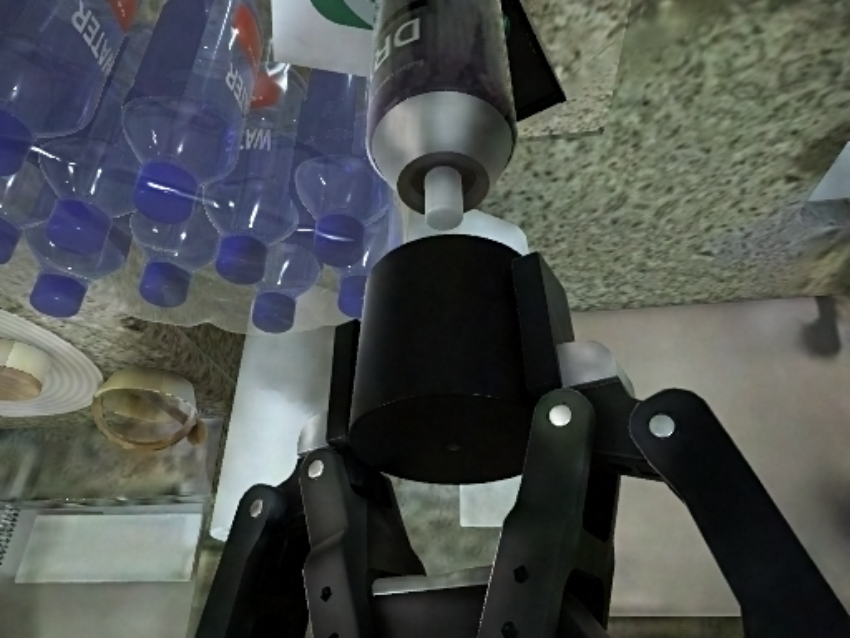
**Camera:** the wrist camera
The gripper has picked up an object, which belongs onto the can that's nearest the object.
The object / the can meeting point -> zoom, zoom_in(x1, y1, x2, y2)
zoom_in(290, 140, 570, 420)
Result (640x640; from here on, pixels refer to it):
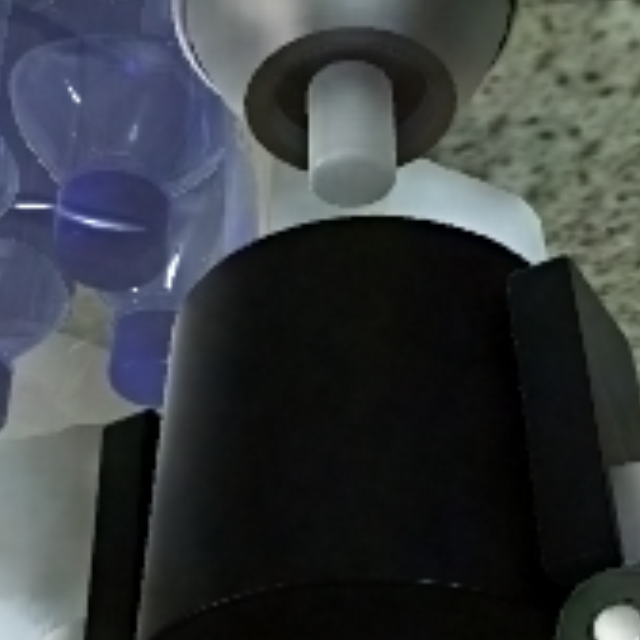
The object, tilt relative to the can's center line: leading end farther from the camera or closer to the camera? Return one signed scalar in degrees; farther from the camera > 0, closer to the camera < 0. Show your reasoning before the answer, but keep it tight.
Leading end at [371, 358]
30 mm back along its center line: [373, 560]
If it were straight, that would be at [379, 574]
The difference has a component of 12.8 px closer to the camera
At about 3.36 px/mm, that's 12.8 / 3.36 = 3.8 mm
Its tail end leans asin(3.8 / 30) = 7° that way, so its leading end points farther from the camera
Answer: +7
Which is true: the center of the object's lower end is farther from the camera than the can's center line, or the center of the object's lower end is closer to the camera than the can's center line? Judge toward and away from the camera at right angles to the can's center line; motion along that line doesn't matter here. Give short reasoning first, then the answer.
Leading end at [371, 358], can at [352, 184]
Gap along the axis ≈ 25.3 mm
Pushed straight on, it lands at [365, 205]
Its miss has a component of 22.1 px farther from the camera
Scale that way ≈ 4.69 px/mm
Offset = 22.1 / 4.69 = 4.7 mm
Answer: farther
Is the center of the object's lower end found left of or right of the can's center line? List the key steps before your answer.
Leading end at [371, 358], can at [352, 184]
Gap along the axis ≈ 25.3 mm
Pushed straight on, it lands at [365, 205]
Its miss has a component of 12.3 px right
Scale that way ≈ 7.3 px/mm
Offset = 12.3 / 7.3 = 1.7 mm
Answer: right
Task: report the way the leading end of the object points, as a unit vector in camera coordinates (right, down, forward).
[0.02, -0.80, 0.60]
